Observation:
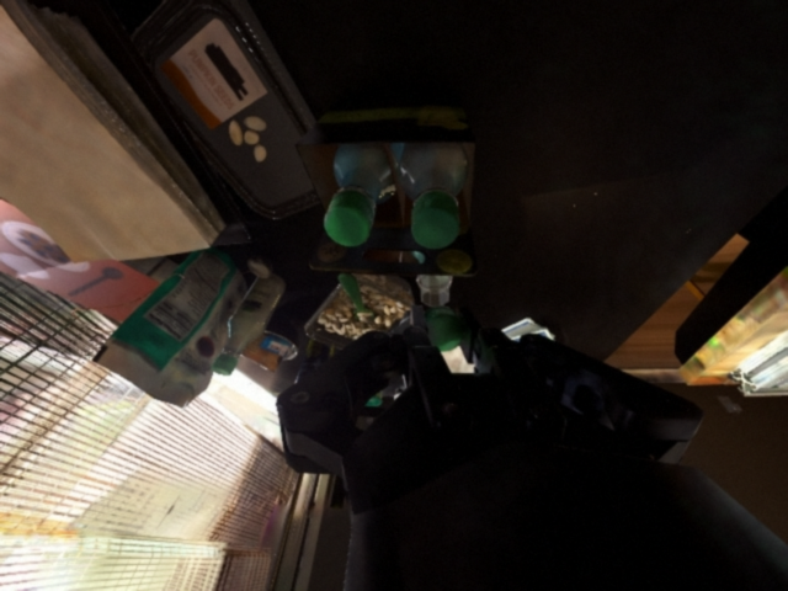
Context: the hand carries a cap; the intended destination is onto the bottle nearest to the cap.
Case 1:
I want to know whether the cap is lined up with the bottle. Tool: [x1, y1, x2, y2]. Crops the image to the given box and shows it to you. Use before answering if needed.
[380, 260, 510, 390]
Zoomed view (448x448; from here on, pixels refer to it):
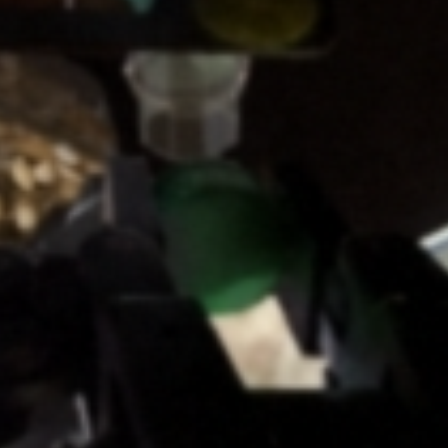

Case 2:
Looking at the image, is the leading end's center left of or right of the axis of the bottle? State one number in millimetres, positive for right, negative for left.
+2

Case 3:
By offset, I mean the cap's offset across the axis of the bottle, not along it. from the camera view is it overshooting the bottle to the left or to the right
to the right

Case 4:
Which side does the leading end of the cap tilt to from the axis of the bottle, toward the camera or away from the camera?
away

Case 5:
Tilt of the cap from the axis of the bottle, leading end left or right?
left

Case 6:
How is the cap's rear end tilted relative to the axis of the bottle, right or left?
right

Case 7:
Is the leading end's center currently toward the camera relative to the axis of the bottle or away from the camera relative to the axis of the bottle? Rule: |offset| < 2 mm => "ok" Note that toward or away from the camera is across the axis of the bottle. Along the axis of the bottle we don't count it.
away

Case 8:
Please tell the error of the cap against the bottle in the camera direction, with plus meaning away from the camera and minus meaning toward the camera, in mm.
+7 mm

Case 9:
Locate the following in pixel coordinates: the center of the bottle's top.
[188, 130]

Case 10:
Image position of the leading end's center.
[202, 216]

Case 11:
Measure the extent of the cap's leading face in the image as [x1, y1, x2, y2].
[138, 155, 265, 274]

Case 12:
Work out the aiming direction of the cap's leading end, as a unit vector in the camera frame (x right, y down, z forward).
[0.01, -0.25, 0.97]

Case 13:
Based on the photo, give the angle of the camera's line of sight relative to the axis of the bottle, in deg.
49°

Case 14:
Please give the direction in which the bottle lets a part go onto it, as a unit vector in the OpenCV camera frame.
[0.09, -0.75, 0.65]

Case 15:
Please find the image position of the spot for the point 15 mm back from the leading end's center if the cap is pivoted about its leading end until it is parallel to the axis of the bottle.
[204, 282]

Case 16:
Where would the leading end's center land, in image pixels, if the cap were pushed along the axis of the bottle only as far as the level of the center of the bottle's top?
[199, 151]

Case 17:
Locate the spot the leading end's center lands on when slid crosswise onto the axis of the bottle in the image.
[190, 196]
